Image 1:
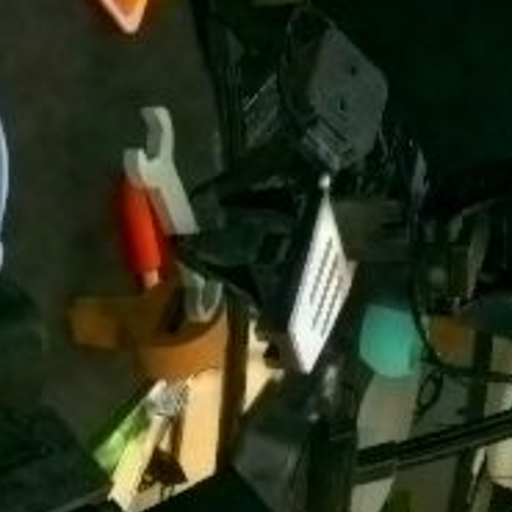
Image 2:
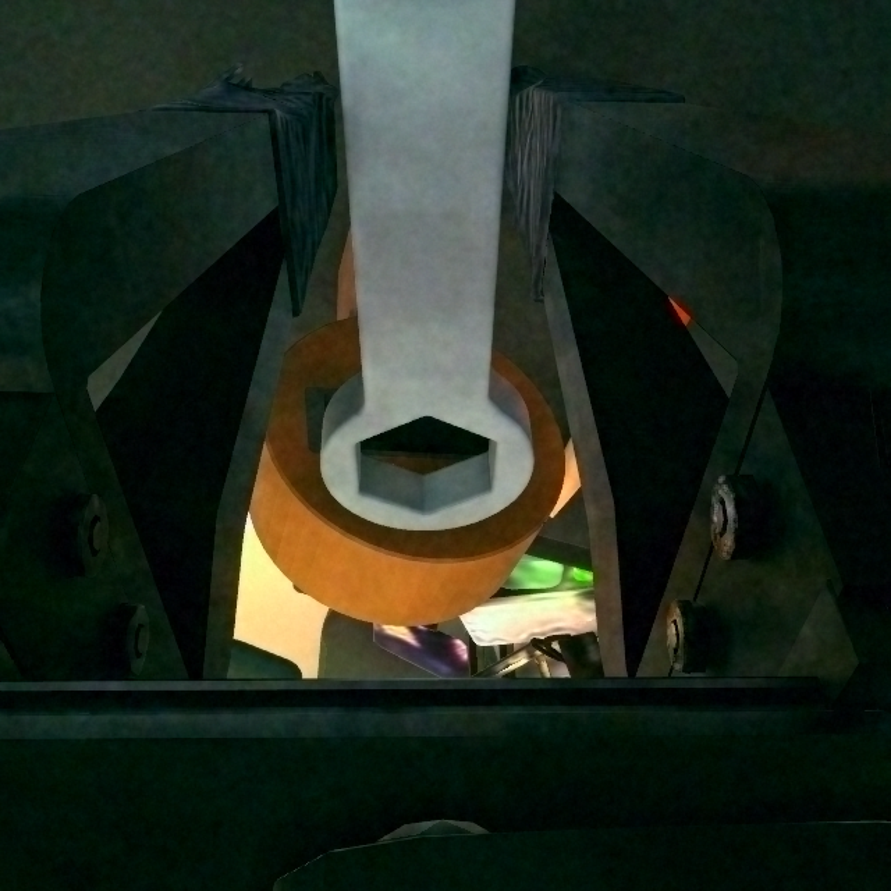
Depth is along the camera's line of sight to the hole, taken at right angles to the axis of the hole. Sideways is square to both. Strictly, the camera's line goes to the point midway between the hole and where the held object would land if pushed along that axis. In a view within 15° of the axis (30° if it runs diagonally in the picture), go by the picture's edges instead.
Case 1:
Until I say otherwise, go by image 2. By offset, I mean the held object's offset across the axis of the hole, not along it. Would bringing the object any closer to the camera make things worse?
Yes
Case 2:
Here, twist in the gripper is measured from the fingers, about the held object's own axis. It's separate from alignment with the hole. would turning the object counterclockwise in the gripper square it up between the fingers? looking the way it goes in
no
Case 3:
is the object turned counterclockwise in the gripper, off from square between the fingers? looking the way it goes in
yes
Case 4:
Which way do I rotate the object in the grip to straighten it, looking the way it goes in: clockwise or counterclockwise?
clockwise
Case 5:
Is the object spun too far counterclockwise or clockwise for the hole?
Clockwise
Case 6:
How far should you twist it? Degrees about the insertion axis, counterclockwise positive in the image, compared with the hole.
+6.9
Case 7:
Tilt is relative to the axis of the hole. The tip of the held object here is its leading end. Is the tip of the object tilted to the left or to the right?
The tip is tilted to the right.
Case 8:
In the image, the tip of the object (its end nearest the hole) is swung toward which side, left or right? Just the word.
right
